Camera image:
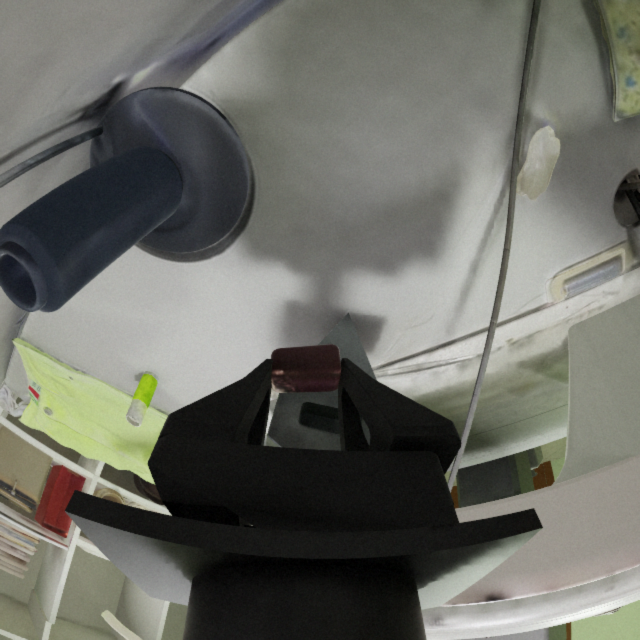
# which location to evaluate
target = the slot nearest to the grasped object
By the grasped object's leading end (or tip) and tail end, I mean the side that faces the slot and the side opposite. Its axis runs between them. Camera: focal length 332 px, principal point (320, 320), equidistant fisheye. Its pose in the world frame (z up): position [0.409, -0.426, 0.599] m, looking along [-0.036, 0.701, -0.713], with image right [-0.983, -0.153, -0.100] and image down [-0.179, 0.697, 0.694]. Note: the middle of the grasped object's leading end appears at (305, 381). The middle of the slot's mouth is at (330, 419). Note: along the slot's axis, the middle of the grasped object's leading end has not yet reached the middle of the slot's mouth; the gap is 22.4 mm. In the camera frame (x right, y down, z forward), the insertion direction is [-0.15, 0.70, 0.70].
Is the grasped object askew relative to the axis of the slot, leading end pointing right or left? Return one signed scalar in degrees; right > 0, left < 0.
8
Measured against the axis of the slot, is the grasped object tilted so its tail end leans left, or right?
left
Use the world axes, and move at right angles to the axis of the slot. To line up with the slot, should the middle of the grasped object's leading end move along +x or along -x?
-x
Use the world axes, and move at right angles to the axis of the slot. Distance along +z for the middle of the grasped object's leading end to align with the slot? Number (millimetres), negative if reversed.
6.9
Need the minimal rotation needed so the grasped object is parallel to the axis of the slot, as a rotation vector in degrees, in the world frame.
[9, 0, -10]
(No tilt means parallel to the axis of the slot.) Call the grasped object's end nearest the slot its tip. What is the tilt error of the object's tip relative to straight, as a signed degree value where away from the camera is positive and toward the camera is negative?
+10°
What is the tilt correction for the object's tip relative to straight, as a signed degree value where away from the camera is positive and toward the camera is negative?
-10°
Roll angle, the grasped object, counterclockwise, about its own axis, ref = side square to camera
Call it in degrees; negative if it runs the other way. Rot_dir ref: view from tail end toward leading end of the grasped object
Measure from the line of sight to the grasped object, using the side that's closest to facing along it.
-6
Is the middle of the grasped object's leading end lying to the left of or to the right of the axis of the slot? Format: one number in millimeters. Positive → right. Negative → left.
-18.4
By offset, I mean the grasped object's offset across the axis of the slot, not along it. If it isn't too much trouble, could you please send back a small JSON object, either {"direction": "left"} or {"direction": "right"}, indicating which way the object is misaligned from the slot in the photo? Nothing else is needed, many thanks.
{"direction": "left"}
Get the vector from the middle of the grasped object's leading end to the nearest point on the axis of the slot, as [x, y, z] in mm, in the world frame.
[-17.6, 0.0, 6.9]
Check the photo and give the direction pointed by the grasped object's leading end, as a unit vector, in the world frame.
[-0.16, 0.97, -0.15]
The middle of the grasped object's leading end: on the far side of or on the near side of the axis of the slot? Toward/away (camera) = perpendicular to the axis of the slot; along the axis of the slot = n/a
far side
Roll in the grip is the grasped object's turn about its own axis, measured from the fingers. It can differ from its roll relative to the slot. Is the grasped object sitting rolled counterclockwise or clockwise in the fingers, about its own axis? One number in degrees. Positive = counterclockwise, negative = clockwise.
4
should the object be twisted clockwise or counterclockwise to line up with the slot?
clockwise
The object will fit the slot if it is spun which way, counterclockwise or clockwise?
clockwise
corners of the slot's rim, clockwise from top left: (302, 400), (362, 413), (359, 438), (296, 425)
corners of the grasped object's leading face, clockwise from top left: (274, 369), (335, 366), (337, 392), (273, 395)
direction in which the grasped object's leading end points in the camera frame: [0.03, 0.60, 0.80]
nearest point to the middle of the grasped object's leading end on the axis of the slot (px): (339, 398)
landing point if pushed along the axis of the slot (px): (300, 403)
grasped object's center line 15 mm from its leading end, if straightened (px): (309, 362)
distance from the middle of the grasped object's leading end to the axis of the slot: 18.9 mm
